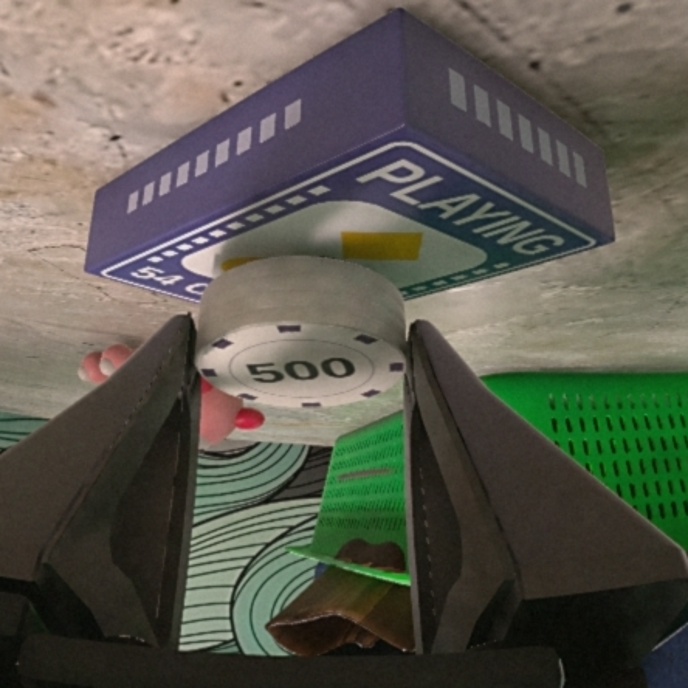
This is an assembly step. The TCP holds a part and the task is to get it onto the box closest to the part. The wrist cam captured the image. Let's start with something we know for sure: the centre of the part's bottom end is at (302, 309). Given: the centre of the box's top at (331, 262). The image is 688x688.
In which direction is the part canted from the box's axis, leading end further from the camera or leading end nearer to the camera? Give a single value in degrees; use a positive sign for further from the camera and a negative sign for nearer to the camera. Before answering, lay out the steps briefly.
If it were straight, the part would be seen about 74° from end-on
It's seen about 62° from end-on
Its tail end leans 74 - 62 = 12° nearer to the camera, so its leading end points further from the camera
Answer: 12
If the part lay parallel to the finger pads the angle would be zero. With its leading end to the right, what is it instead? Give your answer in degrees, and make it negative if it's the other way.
0
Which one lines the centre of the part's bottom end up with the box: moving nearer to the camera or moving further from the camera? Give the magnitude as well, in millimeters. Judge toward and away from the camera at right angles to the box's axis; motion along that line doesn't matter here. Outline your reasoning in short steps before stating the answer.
Leading end at (302, 309), box at (331, 262)
Gap along the axis ≈ 7.3 mm
Pushed straight on, it lands at (303, 274)
Its miss has a component of 12.0 px further from the camera
Scale that way ≈ 1.65 px/mm
Offset = 12.0 / 1.65 = 7.3 mm
Answer: Nearer, 7.3 mm
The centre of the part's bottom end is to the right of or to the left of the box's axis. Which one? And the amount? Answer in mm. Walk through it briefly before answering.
Leading end at (302, 309), box at (331, 262)
Gap along the axis ≈ 7.3 mm
Pushed straight on, it lands at (303, 274)
Its miss has a component of 27.2 px to the left
Scale that way ≈ 5.13 px/mm
Offset = 27.2 / 5.13 = 5.3 mm
Answer: Left, 5.3 mm
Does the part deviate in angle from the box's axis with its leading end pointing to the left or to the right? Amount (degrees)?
Left, 1 degree
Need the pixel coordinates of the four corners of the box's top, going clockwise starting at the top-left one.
(80, 272), (407, 123), (618, 243), (293, 330)
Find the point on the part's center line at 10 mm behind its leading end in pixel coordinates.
(301, 355)
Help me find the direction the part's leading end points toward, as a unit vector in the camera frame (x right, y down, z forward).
[0.02, -0.78, 0.62]
